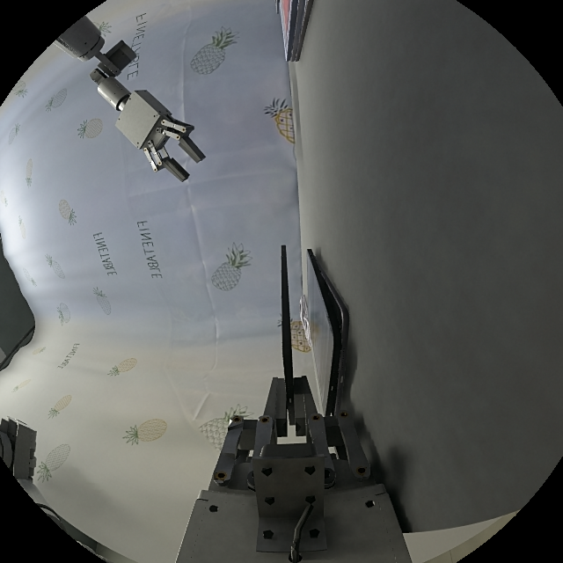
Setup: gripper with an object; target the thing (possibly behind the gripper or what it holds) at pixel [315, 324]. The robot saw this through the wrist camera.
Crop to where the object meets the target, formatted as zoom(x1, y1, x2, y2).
zoom(180, 190, 500, 510)
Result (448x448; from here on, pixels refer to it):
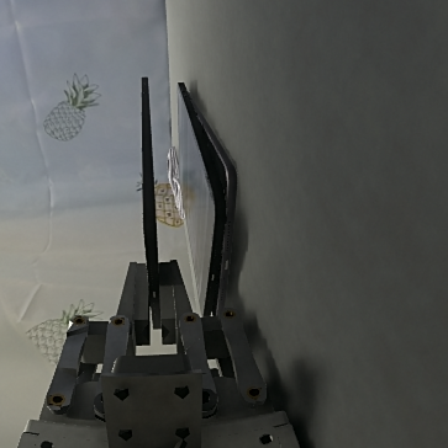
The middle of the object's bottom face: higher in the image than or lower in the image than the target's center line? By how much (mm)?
lower, 0.6 mm
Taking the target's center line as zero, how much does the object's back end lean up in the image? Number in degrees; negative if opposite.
+1
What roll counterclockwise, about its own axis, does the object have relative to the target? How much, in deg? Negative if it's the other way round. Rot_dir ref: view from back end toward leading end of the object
-3
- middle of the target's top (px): (190, 188)
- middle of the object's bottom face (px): (154, 191)
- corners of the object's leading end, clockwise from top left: (147, 73), (153, 178), (156, 224), (161, 333)
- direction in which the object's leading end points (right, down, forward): [1.00, -0.06, -0.03]
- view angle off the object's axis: 90°
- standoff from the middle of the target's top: 31.1 mm
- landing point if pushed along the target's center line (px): (192, 188)
